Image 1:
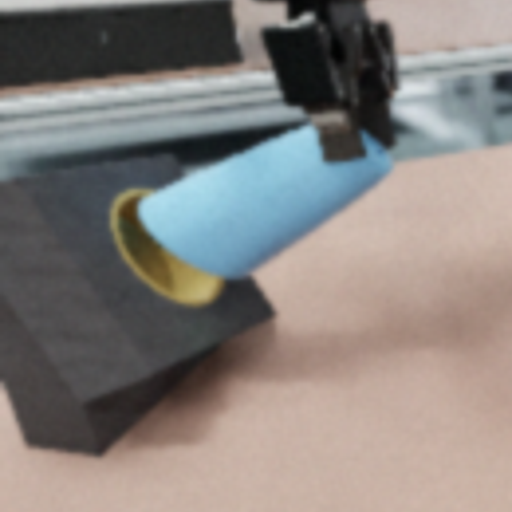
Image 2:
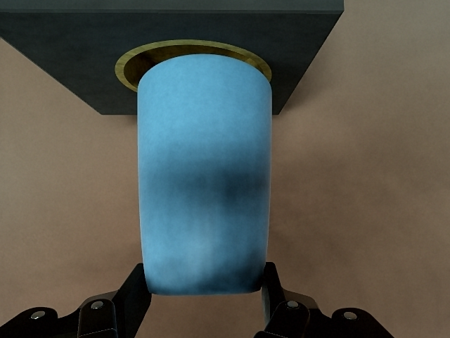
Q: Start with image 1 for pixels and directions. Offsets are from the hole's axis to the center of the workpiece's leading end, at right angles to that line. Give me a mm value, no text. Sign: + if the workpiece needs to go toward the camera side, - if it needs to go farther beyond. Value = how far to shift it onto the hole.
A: 6.3
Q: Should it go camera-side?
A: Yes.
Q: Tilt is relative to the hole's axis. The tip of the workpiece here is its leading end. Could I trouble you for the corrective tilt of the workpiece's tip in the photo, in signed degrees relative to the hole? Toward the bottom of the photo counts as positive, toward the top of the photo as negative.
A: -13.1°
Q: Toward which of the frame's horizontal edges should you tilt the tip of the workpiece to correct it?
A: Toward the top edge
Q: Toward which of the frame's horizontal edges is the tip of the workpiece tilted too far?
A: Toward the bottom edge
